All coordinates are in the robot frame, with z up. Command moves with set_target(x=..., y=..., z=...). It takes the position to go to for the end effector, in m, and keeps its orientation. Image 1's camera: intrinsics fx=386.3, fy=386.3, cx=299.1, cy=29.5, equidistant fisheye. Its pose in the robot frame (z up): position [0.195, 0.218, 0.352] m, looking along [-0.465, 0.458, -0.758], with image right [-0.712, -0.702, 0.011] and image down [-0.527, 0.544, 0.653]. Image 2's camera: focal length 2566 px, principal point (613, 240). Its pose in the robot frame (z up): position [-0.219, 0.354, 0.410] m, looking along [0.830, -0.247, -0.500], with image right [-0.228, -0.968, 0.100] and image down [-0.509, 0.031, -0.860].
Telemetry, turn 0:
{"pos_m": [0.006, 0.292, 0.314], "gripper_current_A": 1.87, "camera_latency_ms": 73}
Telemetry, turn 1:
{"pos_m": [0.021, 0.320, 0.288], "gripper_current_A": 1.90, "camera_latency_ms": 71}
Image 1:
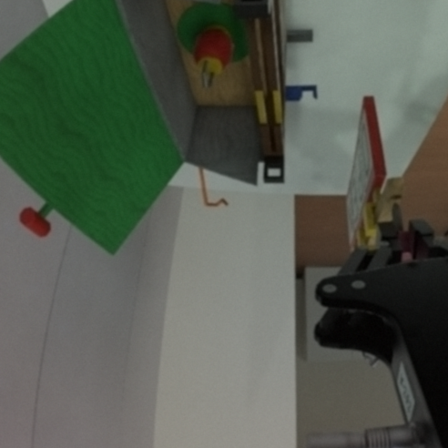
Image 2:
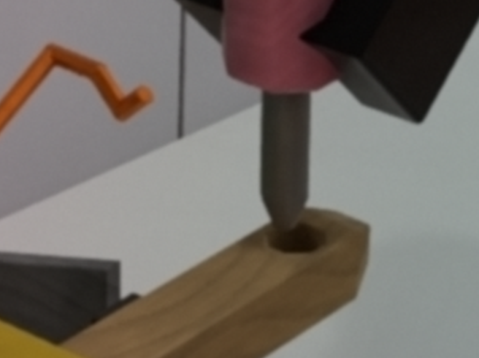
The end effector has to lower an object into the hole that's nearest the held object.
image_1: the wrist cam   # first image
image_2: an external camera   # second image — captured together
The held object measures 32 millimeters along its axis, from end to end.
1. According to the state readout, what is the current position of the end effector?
[0.021, 0.320, 0.288]

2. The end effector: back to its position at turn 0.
set_target(x=0.006, y=0.292, z=0.314)
